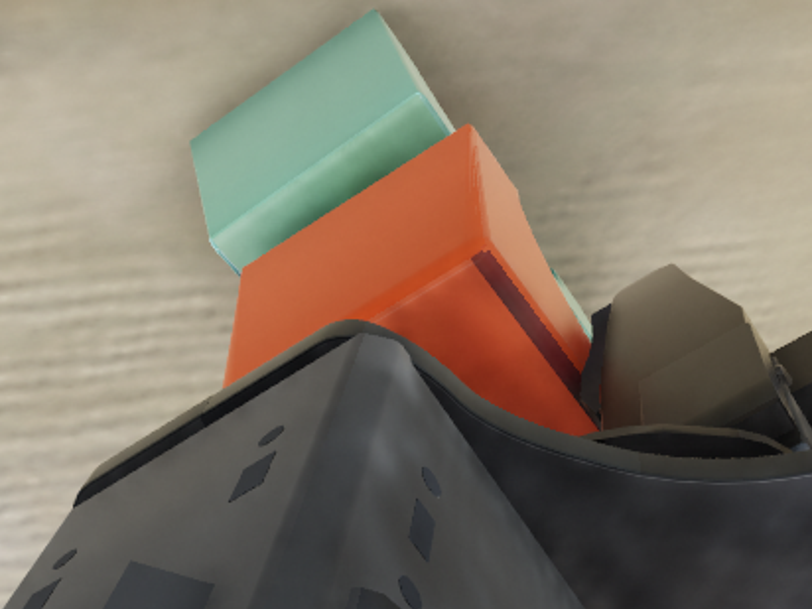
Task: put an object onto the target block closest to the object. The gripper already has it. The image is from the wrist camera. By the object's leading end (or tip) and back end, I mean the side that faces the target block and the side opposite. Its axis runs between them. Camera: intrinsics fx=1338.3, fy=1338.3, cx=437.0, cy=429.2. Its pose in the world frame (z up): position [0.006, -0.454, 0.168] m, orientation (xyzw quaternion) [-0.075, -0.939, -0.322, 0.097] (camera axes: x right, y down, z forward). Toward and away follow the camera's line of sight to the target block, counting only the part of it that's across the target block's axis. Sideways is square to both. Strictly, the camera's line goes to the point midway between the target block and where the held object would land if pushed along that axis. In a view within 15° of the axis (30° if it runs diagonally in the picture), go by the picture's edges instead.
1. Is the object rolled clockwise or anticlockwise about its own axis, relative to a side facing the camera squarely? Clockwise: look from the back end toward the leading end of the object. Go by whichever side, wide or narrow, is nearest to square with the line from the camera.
anticlockwise
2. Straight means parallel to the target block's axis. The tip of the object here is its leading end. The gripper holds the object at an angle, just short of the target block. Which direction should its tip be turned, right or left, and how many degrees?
Left, 9 degrees
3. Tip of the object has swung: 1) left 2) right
2
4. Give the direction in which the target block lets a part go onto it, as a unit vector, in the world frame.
[0.00, 0.00, -1.00]
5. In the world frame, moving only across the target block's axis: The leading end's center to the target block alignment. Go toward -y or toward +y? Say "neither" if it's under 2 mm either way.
neither
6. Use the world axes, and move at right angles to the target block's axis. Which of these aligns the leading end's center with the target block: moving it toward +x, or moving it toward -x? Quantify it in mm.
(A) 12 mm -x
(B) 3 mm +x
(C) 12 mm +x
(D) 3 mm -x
B
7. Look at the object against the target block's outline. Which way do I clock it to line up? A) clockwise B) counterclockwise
A
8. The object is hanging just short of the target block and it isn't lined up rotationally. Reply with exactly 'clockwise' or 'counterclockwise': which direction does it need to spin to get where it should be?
clockwise
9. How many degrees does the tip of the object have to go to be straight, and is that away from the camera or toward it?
6°, toward the camera
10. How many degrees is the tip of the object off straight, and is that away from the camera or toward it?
6°, away from the camera
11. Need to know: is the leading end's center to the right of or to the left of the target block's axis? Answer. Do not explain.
right
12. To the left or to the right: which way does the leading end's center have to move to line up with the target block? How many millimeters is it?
3 mm left
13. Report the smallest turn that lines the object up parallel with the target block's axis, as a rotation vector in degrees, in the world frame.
[-3, -11, 0]
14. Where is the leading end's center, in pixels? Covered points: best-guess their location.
(496,381)
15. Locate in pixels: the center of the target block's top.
(445,336)
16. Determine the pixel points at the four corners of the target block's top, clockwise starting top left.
(204,242), (422,88), (646,413), (463,529)
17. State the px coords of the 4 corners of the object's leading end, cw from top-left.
(240,267), (468,118), (721,480), (518,587)
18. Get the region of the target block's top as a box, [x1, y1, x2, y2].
[204, 88, 646, 529]
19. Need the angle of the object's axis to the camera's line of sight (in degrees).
33
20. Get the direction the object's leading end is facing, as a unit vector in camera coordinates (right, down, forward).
[-0.04, -0.57, 0.82]
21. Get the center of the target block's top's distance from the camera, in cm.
17.2 cm
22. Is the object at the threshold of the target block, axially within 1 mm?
no
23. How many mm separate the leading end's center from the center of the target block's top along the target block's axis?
12 mm
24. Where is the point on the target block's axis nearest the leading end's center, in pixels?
(469,389)
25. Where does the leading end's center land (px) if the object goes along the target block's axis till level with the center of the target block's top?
(471,328)
